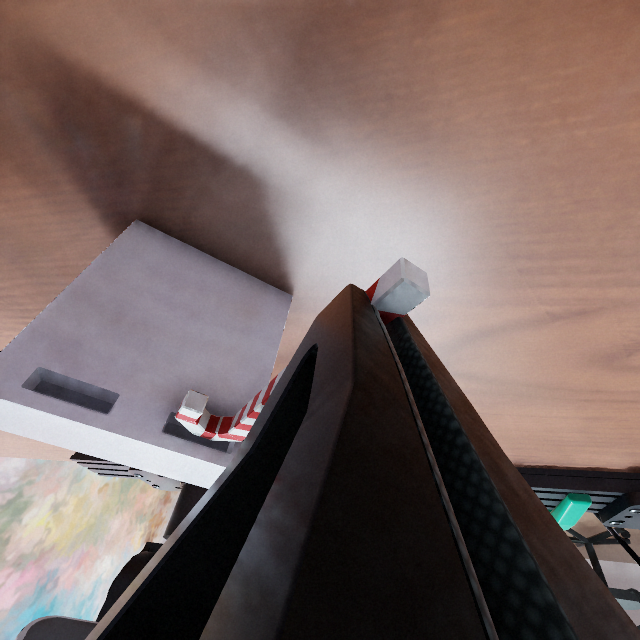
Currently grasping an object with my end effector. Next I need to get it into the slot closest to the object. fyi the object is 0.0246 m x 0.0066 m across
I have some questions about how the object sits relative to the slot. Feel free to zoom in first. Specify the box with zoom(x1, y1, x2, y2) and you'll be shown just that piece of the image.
zoom(100, 280, 310, 490)
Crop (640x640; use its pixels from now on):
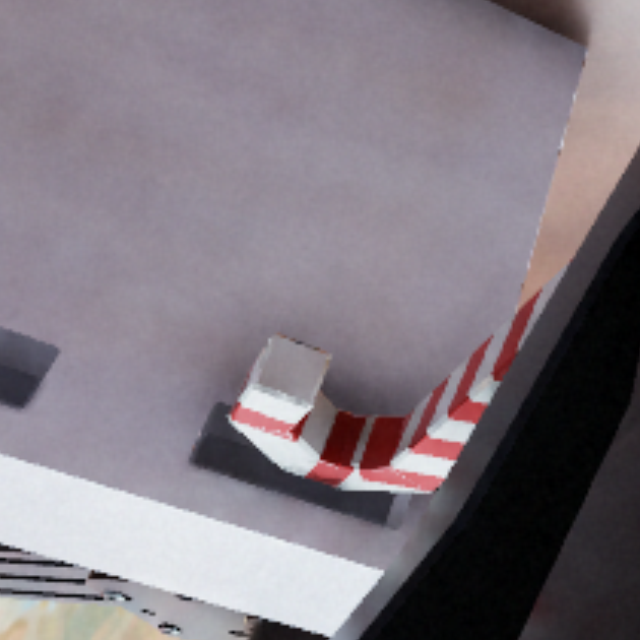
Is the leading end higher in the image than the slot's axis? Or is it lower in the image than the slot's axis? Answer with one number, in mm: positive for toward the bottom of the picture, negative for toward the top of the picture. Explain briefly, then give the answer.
Leading end at [321, 454], slot at [308, 466]
Gap along the axis ≈ 1.0 mm
Pushed straight in, it lands at [319, 456]
Its miss has a component of 11.5 px toward the top of the picture
Scale that way ≈ 8.42 px/mm
Offset = 11.5 / 8.42 = 1.4 mm
Final answer: -1.4
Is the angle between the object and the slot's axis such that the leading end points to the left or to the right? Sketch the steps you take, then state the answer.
Leading end at [321, 454]
50 mm back along its center line: [491, 276]
If it were straight, that would be at [462, 261]
The difference has a component of 31.3 px to the right
At about 11.31 px/mm, that's 31.3 / 11.31 = 2.8 mm
Its rear end leans asin(2.8 / 50) = 3° that way, so its leading end points to the left
Final answer: left
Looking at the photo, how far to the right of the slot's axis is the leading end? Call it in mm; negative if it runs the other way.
0.9
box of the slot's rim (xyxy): [185, 400, 419, 531]
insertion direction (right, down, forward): [-0.48, 0.56, 0.67]
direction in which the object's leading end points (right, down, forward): [-0.53, 0.53, 0.66]
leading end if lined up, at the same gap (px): [310, 463]
